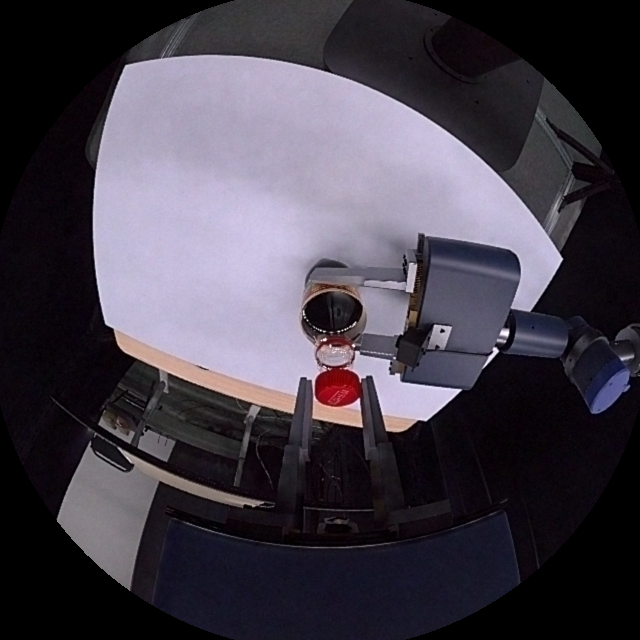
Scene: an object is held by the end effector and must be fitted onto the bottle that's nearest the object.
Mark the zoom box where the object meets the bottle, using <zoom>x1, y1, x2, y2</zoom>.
<zoom>270, 310, 370, 410</zoom>
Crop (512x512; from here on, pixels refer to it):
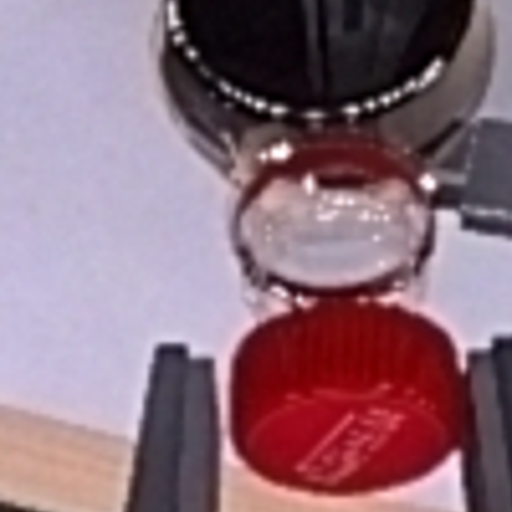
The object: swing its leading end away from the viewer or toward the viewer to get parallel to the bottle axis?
Away
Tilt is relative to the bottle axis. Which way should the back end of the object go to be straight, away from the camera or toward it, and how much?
Toward the camera, 6 degrees.
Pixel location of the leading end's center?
[344, 365]
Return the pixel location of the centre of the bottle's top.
[338, 297]
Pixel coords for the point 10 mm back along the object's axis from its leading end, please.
[346, 430]
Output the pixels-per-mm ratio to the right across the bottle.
7.2
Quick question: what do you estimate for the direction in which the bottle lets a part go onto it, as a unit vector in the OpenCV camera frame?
[0.01, -0.57, 0.82]
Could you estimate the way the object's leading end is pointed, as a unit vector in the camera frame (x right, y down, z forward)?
[0.02, -0.65, 0.76]
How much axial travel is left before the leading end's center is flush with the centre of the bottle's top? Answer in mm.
14 mm
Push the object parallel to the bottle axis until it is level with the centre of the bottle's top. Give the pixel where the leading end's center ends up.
[340, 287]
